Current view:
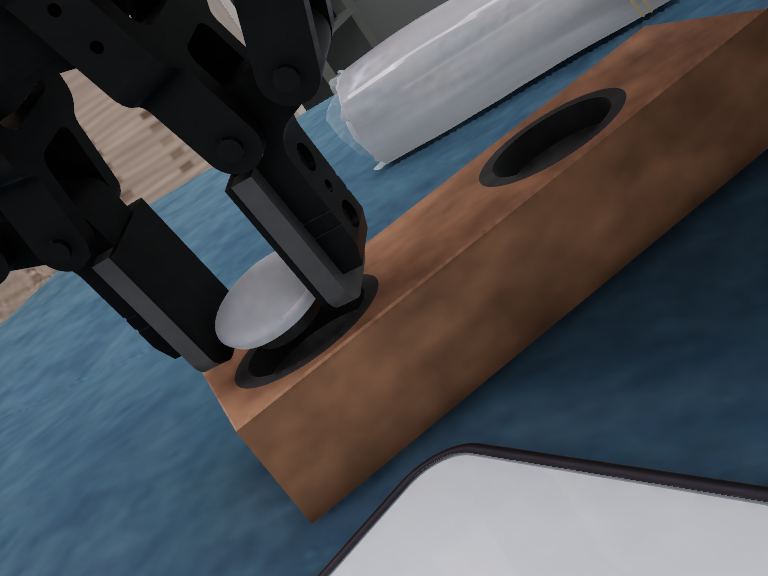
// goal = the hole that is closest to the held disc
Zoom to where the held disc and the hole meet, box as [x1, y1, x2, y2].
[210, 220, 420, 430]
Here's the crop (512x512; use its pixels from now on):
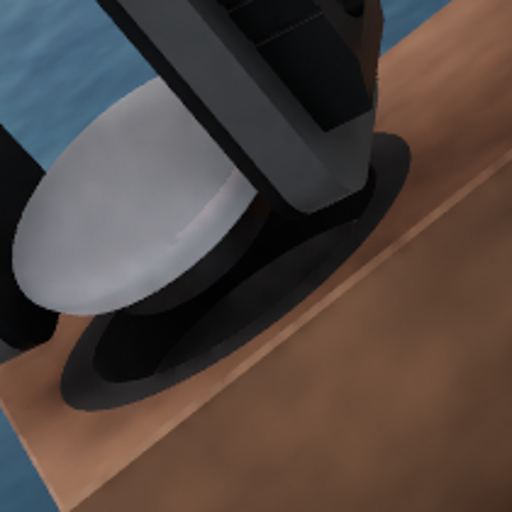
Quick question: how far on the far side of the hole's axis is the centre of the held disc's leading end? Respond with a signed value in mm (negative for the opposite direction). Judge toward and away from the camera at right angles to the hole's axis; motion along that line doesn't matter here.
-1.1
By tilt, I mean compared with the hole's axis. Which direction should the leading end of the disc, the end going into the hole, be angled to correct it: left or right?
left
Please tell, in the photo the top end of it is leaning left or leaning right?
left
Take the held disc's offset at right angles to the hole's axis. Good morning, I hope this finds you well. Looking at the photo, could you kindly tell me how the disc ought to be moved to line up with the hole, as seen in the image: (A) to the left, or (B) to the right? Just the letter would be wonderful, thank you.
B
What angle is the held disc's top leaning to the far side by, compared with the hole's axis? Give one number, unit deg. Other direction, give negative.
-12
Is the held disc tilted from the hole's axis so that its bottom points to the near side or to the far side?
Far side
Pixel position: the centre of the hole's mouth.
(233, 266)
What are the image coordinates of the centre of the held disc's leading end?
(191, 234)
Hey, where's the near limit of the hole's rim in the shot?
(267, 310)
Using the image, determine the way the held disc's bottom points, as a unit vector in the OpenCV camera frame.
[0.55, 0.65, 0.52]
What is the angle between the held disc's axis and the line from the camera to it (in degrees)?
61°
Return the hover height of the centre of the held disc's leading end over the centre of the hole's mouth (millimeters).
5.3 mm
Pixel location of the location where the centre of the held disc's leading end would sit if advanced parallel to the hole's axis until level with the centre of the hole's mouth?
(224, 277)
